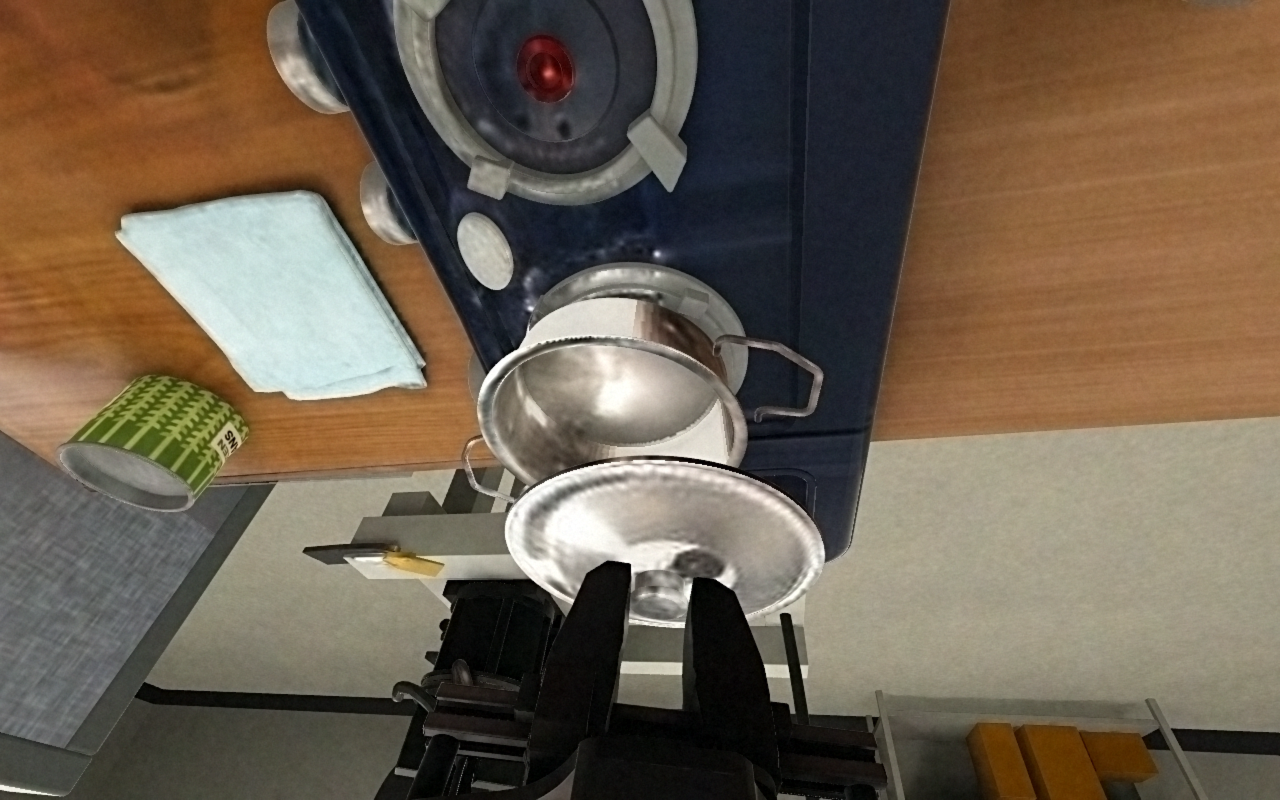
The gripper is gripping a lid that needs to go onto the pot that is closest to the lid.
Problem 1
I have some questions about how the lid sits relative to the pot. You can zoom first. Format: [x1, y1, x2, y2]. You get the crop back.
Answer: [310, 70, 1040, 800]
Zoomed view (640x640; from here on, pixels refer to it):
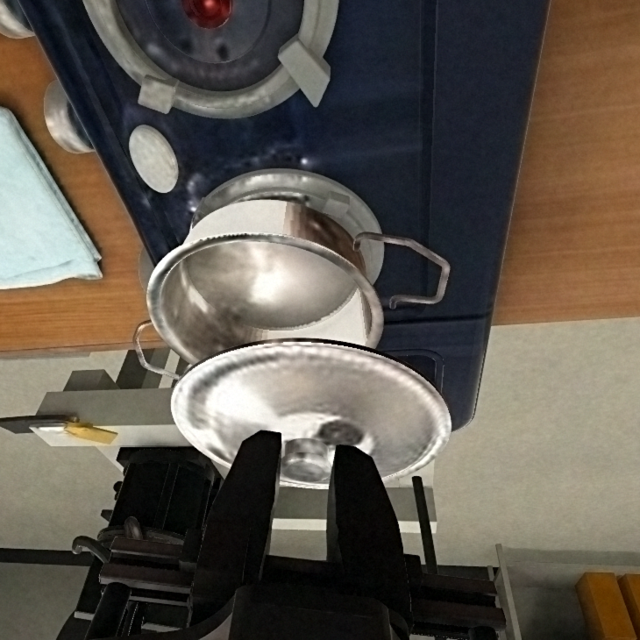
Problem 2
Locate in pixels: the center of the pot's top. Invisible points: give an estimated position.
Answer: (262, 326)
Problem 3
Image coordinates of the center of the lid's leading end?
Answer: (309, 425)
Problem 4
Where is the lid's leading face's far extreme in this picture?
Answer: (297, 482)
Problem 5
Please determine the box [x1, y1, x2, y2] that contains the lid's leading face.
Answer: [171, 336, 450, 484]
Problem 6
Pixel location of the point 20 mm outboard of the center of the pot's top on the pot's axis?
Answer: (256, 368)
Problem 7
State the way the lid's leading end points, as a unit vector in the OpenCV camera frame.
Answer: [0.09, -0.70, 0.71]
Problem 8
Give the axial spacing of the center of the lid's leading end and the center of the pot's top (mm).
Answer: 37 mm
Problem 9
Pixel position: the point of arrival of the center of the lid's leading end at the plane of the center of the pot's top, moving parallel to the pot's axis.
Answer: (313, 341)
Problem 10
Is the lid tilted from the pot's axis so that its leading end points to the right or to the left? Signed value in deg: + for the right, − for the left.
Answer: 1
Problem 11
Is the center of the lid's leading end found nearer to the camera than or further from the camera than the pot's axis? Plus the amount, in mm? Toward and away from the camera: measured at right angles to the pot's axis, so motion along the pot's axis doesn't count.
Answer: further, 6 mm
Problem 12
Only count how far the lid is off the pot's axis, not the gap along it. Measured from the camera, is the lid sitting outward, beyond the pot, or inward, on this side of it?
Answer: Outward
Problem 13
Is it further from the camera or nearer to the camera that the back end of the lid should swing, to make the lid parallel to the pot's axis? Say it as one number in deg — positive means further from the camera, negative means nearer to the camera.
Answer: 2
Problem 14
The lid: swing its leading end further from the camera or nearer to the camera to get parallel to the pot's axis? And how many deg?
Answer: nearer, 2 degrees
